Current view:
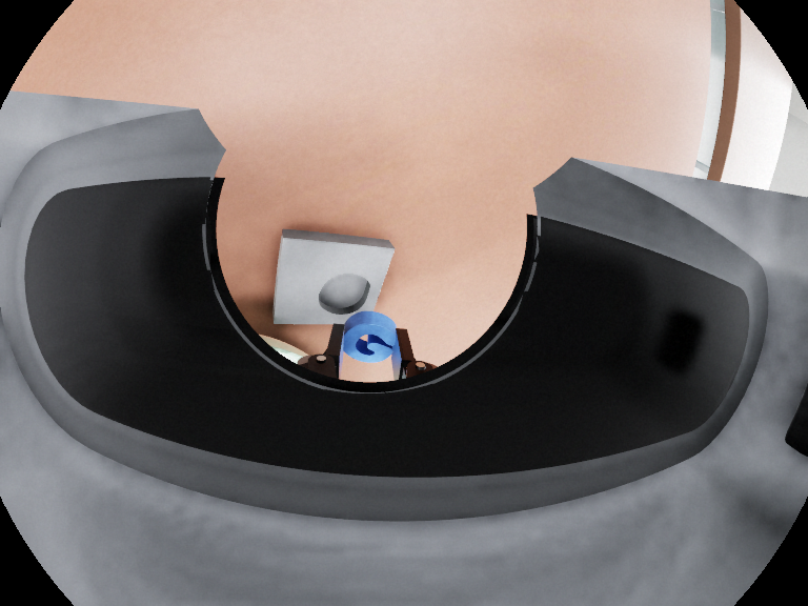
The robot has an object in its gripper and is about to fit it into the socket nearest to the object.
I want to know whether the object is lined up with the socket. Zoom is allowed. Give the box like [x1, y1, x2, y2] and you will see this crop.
[270, 230, 400, 360]
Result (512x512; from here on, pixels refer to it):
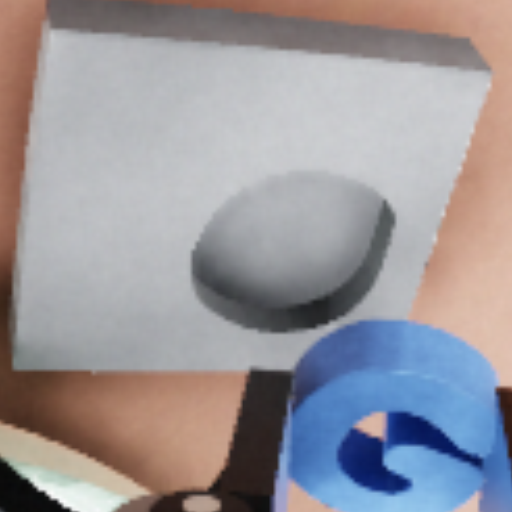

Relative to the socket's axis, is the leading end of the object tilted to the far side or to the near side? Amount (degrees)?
Far side, 8°

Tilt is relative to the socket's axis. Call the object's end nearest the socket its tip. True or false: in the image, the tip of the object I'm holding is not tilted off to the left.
True

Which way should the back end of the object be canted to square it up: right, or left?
It should be canted right.

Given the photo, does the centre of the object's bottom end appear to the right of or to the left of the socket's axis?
Right

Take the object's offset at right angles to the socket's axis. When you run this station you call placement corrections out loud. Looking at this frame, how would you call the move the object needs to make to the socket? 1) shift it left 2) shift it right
1

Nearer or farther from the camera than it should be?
farther

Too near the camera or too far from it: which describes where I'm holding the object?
Too far from it.
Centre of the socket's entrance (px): (294, 253)
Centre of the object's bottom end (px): (392, 394)
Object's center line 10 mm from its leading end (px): (390, 440)
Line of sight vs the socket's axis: 40°
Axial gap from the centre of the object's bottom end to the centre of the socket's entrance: 34.7 mm
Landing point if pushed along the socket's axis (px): (334, 256)
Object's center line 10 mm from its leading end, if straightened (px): (411, 441)
